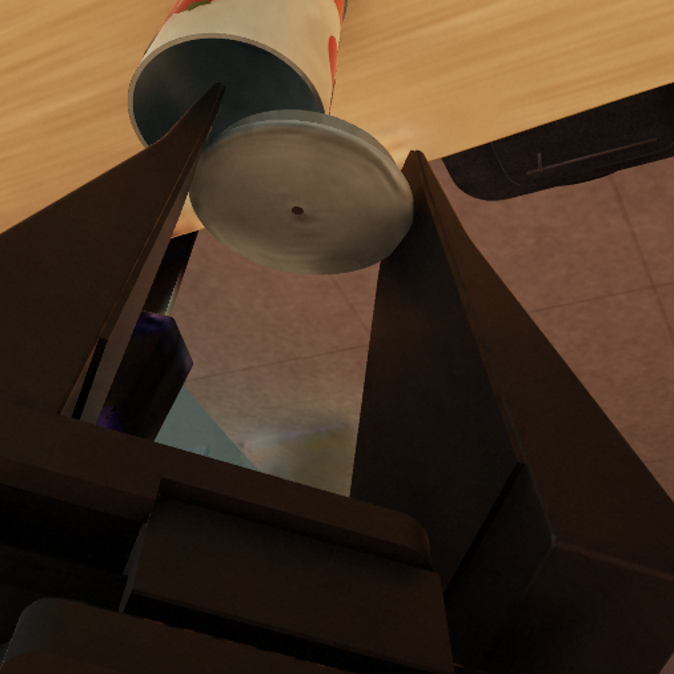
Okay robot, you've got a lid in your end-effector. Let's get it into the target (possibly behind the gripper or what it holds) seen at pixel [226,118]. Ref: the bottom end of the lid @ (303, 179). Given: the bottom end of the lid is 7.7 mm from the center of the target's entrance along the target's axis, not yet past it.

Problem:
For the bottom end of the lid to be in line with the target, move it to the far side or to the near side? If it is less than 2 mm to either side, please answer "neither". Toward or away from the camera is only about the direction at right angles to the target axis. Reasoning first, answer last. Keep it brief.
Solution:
Leading end at (303, 179), target at (226, 118)
Gap along the axis ≈ 7.7 mm
Pushed straight in, it lands at (308, 153)
Its miss has a component of 13.3 px to the far side
Scale that way ≈ 3.45 px/mm
Offset = 13.3 / 3.45 = 3.9 mm
So: Near side
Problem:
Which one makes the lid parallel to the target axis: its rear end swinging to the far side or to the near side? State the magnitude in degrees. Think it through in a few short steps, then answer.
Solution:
Leading end at (303, 179)
10 mm back along its center line: (296, 220)
If it were straight, that would be at (297, 217)
The difference has a component of 3.7 px to the far side
At about 3.6 px/mm, that's 3.7 / 3.6 = 1.0 mm
Its rear end leans asin(1.0 / 10) = 6° that way, so its leading end points to the near side
So: Near side, 6°
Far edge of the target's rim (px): (211, 186)
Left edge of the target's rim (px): (132, 94)
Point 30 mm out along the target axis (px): (185, 231)
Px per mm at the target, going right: 4.6
